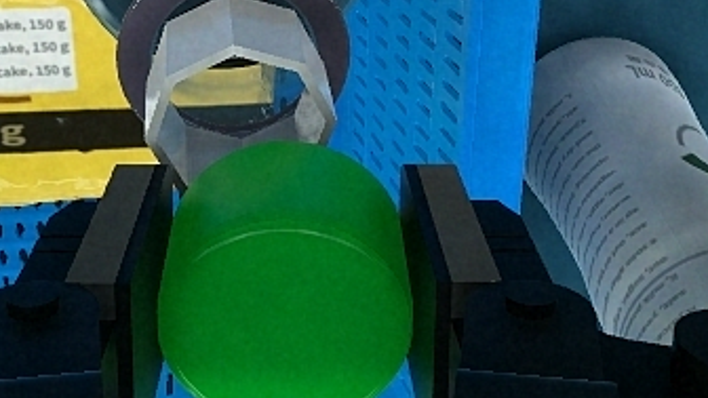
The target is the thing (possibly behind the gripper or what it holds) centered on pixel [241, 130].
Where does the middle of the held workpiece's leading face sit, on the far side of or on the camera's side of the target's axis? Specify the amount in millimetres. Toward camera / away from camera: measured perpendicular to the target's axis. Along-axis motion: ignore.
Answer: 14 mm to the far side
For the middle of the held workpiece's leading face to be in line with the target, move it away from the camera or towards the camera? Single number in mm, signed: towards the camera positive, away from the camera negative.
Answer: 14
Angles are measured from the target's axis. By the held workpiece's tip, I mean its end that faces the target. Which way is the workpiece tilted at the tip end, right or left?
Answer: Right
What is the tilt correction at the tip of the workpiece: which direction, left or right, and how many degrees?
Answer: Left, 5°
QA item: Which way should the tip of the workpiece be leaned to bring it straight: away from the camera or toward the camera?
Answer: The tip should be leaned 5° toward the camera.
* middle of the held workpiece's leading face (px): [286, 244]
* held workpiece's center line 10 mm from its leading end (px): [285, 287]
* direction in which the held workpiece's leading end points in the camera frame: [-0.01, -0.36, 0.93]
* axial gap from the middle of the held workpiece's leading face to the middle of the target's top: 7 mm
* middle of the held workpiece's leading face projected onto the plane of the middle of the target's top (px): [282, 214]
